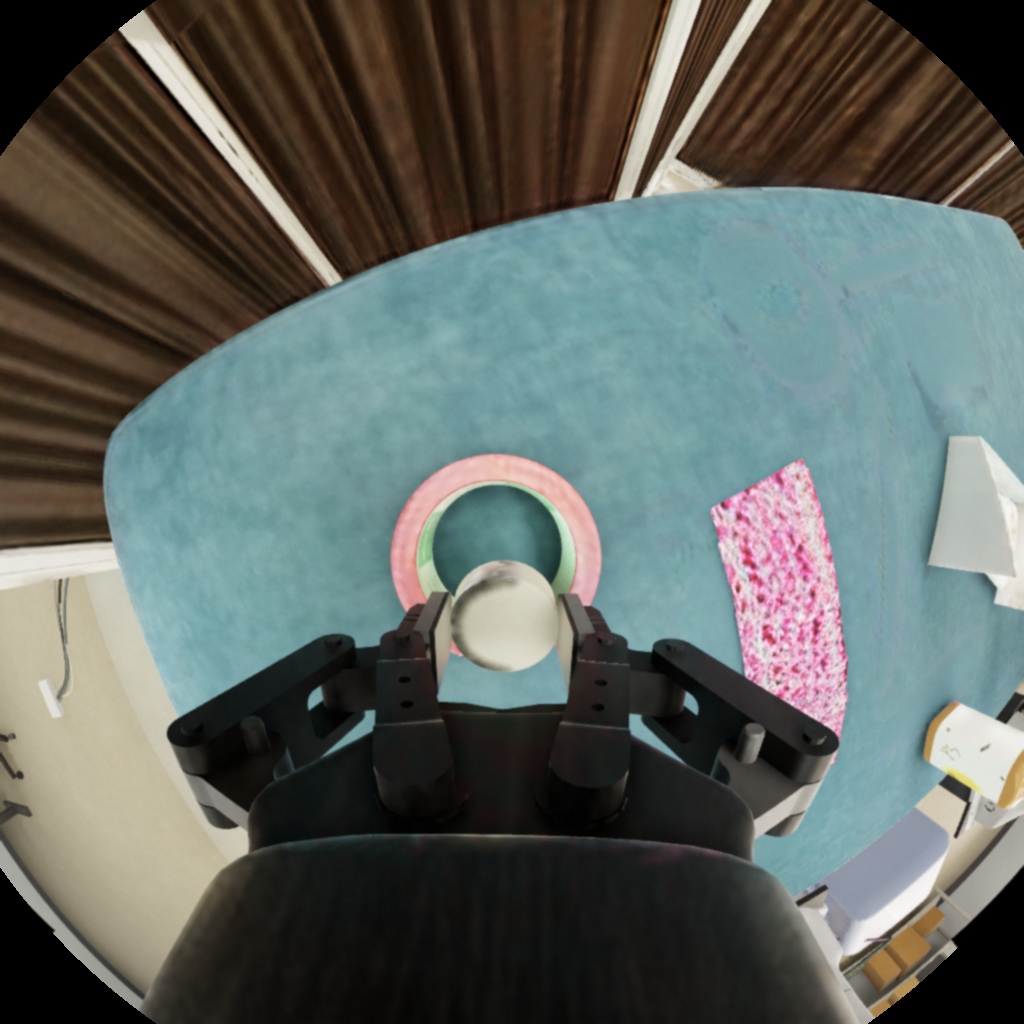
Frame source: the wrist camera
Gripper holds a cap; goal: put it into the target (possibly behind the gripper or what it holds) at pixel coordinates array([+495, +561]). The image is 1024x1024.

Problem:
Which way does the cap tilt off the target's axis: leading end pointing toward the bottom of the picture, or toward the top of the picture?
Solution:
Up
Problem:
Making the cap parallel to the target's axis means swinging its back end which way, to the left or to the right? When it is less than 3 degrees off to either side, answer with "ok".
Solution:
ok
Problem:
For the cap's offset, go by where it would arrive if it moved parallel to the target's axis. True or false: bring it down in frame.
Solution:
False
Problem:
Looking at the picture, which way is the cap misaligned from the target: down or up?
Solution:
Down
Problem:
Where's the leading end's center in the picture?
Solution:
[504, 606]
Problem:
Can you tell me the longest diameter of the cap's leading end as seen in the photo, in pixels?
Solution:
100 px
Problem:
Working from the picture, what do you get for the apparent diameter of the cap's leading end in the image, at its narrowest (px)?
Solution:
89 px
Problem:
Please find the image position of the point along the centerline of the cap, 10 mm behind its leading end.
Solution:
[504, 617]
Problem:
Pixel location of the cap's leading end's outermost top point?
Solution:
[504, 559]
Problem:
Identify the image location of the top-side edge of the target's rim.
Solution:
[495, 479]
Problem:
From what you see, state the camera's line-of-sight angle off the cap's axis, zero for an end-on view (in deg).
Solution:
27 degrees
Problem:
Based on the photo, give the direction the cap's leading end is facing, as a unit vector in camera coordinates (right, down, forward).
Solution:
[-0.01, -0.25, 0.97]
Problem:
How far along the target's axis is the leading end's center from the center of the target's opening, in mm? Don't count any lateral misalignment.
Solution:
Can't tell exactly from nearly end-on: about 24 to 45 mm. A side view would settle it.
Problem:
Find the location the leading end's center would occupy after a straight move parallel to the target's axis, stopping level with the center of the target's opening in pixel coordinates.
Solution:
[504, 591]
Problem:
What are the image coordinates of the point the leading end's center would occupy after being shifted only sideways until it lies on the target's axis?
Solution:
[494, 571]
